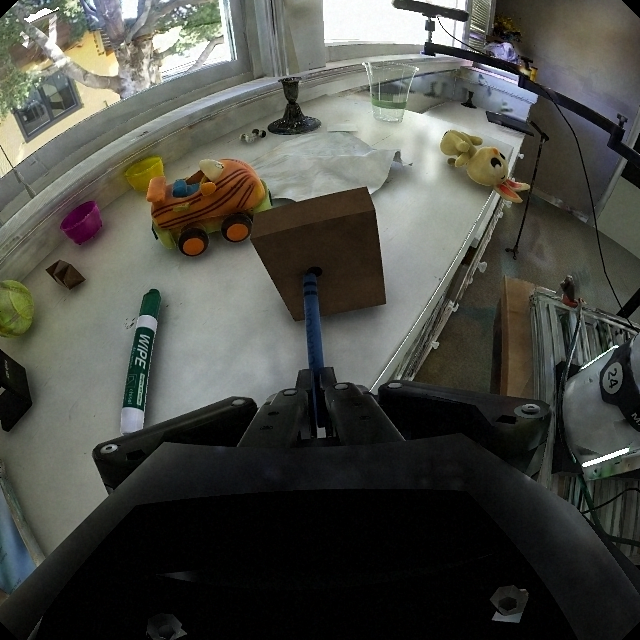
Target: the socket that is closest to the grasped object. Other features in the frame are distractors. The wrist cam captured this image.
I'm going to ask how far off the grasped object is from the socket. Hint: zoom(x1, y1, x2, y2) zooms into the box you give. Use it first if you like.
zoom(250, 250, 350, 350)
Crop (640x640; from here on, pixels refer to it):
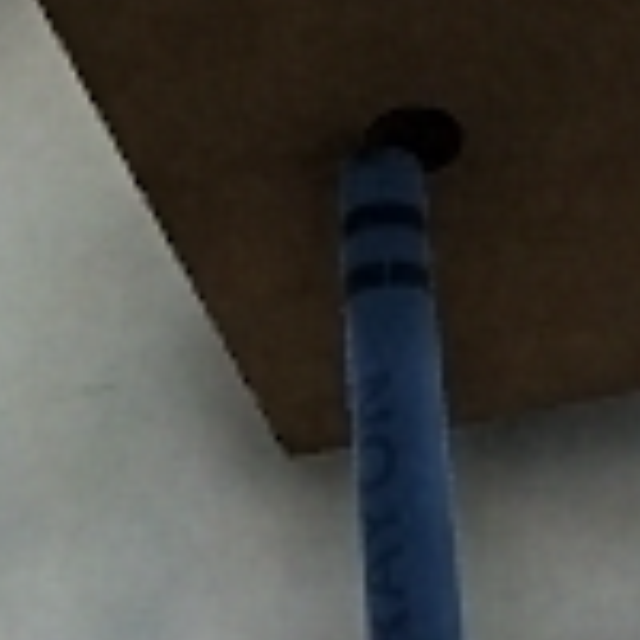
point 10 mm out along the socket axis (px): [420, 222]

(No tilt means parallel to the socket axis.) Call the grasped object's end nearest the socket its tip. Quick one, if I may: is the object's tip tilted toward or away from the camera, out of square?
Toward

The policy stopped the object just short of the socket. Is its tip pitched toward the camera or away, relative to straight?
Its tip is pitched toward the camera.
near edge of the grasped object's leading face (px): [376, 143]

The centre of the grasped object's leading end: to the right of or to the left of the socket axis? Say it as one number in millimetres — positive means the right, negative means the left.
-3.4

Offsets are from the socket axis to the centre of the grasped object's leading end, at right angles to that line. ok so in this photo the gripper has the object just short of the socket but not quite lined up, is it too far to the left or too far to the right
too far to the left
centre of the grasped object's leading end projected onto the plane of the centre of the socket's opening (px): [377, 145]
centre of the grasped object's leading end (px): [378, 164]
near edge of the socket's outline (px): [411, 105]
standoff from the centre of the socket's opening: 2.4 mm
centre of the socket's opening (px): [413, 140]
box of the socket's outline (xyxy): [364, 105, 463, 174]
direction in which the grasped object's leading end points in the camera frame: [-0.08, -0.92, 0.38]

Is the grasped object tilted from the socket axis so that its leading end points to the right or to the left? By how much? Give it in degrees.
left, 1°
